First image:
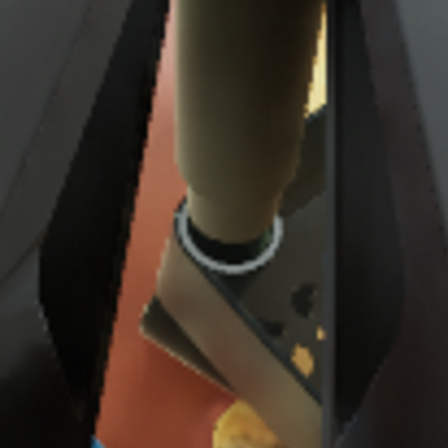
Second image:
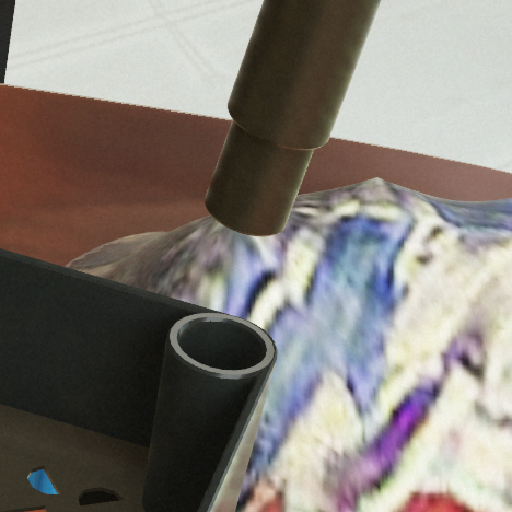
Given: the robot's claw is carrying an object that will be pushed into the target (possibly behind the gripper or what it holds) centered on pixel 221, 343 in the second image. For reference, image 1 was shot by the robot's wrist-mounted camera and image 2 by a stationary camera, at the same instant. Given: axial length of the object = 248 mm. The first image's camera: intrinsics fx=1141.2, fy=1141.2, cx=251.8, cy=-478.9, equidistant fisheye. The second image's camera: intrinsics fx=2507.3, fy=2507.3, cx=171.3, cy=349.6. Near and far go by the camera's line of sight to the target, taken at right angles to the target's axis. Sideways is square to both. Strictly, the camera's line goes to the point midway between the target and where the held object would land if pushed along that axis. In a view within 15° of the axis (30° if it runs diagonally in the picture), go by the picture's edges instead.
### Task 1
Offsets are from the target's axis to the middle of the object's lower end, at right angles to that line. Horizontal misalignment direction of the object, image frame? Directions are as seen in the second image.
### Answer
left
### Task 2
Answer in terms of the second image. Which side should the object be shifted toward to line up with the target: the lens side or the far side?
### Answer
the lens side
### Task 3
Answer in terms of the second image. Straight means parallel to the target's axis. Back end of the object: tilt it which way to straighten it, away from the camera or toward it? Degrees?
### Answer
Toward the camera, 4°
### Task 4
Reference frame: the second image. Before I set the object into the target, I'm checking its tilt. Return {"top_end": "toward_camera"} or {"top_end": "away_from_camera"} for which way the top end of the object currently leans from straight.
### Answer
{"top_end": "away_from_camera"}
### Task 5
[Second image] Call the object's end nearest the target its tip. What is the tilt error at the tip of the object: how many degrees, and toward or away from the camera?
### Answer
4° toward the camera
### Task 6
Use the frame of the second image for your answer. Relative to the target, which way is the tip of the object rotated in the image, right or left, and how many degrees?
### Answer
Left, 7 degrees
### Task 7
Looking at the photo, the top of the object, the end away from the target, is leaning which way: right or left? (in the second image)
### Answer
right
